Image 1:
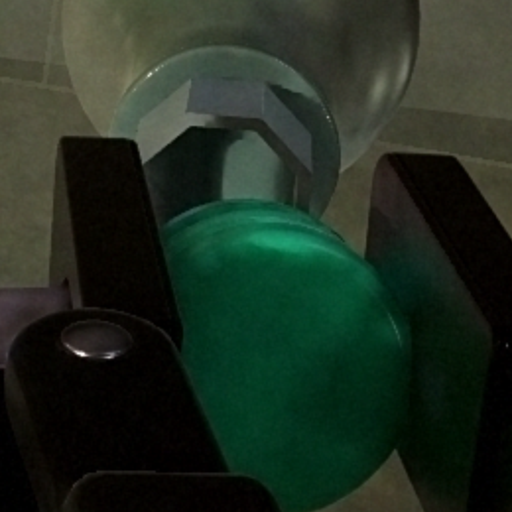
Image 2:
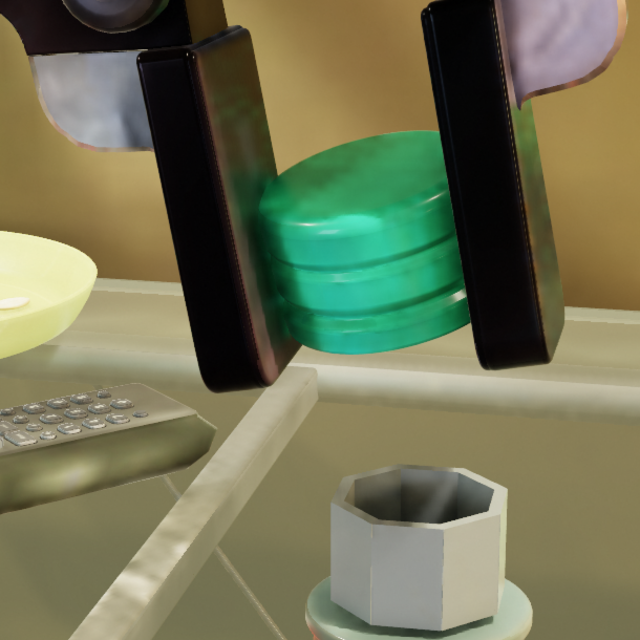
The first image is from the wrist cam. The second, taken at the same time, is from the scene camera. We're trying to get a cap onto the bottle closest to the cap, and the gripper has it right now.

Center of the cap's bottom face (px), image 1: (240, 331)
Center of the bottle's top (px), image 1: (217, 202)
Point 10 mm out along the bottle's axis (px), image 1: (212, 239)
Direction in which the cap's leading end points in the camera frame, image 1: [-0.07, -0.08, 0.99]
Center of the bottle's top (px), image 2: (420, 494)
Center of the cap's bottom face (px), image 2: (398, 300)
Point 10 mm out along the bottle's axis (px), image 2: (421, 410)
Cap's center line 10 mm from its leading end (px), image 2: (377, 219)
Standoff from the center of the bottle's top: 21.2 mm
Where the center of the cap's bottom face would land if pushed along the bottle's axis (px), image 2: (396, 479)
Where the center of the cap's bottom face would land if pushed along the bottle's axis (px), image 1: (247, 242)
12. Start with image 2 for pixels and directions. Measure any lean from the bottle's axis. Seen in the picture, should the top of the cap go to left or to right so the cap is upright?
right
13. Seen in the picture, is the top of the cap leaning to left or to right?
left
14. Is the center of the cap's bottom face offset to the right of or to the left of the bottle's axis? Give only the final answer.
Left
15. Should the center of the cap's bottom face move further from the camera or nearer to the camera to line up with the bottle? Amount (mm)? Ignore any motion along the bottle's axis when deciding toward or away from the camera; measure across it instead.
Nearer, 4.6 mm
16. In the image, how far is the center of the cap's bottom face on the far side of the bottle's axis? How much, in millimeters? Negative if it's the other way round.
4.6
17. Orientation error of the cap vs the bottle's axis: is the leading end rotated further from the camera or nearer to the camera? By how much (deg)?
Further, 9°
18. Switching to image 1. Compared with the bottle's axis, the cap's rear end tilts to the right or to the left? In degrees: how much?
Right, 12°
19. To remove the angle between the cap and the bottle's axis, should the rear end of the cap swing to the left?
Yes
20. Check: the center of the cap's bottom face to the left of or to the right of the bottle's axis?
Right
